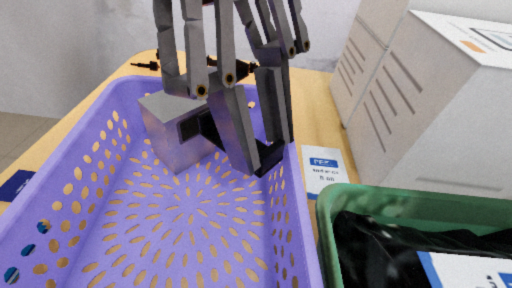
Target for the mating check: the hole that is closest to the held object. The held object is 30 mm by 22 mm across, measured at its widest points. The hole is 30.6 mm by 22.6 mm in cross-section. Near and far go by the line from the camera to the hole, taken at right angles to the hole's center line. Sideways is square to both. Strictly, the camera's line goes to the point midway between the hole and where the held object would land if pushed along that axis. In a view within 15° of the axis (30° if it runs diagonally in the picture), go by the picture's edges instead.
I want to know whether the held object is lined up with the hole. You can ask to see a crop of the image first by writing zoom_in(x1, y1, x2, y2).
zoom_in(110, 50, 280, 220)
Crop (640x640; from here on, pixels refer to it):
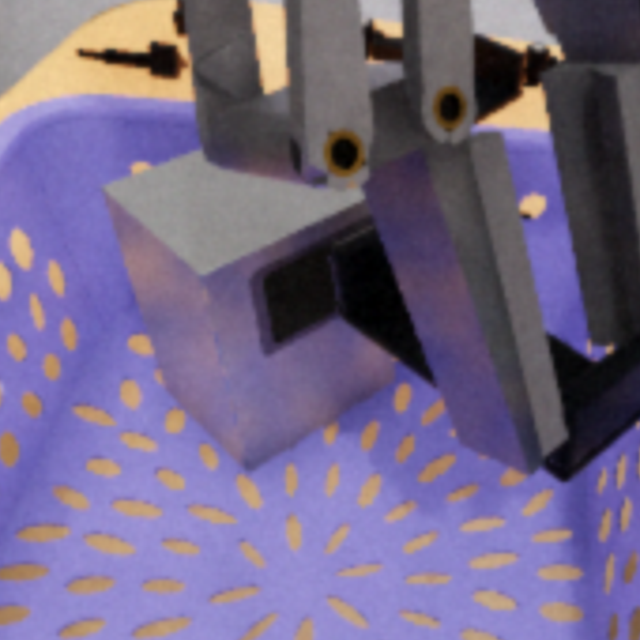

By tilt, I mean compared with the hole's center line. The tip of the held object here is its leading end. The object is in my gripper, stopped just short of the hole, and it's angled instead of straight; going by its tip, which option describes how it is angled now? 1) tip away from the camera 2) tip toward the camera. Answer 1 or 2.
1

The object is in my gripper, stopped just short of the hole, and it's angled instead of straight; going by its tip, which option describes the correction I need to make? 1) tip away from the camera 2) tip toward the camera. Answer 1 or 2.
2

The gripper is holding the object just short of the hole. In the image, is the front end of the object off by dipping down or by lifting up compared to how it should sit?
down

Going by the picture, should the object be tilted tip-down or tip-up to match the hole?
tip-up

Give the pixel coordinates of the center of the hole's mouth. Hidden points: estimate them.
(320, 285)

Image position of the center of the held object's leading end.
(379, 257)

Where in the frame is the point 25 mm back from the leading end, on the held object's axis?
(448, 302)

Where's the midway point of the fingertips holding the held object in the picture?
(580, 386)

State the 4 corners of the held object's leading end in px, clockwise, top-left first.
(324, 246), (422, 197), (427, 266), (336, 318)

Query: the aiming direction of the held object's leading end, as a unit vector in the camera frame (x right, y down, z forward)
[-0.73, -0.48, 0.48]

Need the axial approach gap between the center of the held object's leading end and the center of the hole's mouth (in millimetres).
7.7

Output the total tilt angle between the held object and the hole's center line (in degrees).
5
